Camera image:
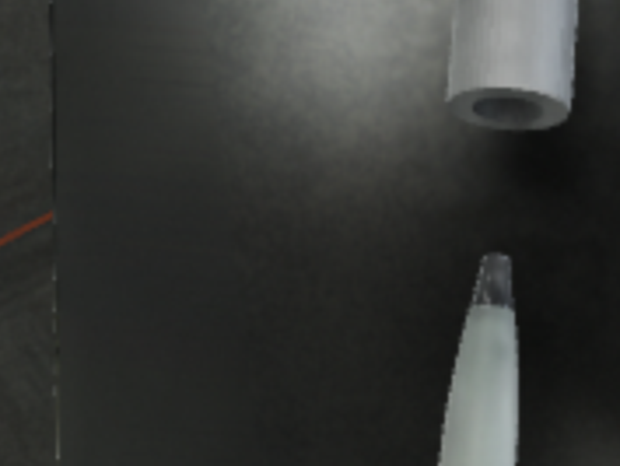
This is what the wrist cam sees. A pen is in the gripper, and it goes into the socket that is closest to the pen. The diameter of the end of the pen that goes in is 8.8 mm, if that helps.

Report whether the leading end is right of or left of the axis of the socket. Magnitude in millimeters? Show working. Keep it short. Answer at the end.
Leading end at (496, 256), socket at (508, 110)
Gap along the axis ≈ 21.1 mm
Pushed straight in, it lands at (507, 122)
Its miss has a component of 0.1 px left
Scale that way ≈ 6.6 px/mm
Offset = 0.1 / 6.6 = 0.0 mm
Answer: 0.0 mm
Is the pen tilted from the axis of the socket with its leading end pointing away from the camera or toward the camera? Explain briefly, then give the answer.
If it were straight, the pen would be seen about 80° from end-on
It's seen about 74° from end-on
Its rear end leans 80 - 74 = 6° toward the camera, so its leading end points away from the camera
Answer: Away
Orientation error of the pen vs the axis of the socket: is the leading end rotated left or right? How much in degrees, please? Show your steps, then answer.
Leading end at (496, 256)
30 mm back along its center line: (478, 457)
If it were straight, that would be at (481, 457)
The difference has a component of 3.6 px left
At about 6.9 px/mm, that's 3.6 / 6.9 = 0.5 mm
Its rear end leans asin(0.5 / 30) = 1° that way, so its leading end points right
Answer: 1 degree right
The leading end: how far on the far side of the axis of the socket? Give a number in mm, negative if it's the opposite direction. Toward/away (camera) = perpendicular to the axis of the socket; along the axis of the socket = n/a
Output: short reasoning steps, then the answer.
Leading end at (496, 256), socket at (508, 110)
Gap along the axis ≈ 21.1 mm
Pushed straight in, it lands at (507, 122)
Its miss has a component of 12.7 px away from the camera
Scale that way ≈ 2.23 px/mm
Offset = 12.7 / 2.23 = 5.7 mm
Answer: 5.7
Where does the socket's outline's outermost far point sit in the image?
(507, 122)
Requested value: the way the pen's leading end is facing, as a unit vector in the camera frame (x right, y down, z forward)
[0.09, -0.97, 0.24]
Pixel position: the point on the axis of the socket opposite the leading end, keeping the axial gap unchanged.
(497, 250)
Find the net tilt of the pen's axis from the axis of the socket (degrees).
6
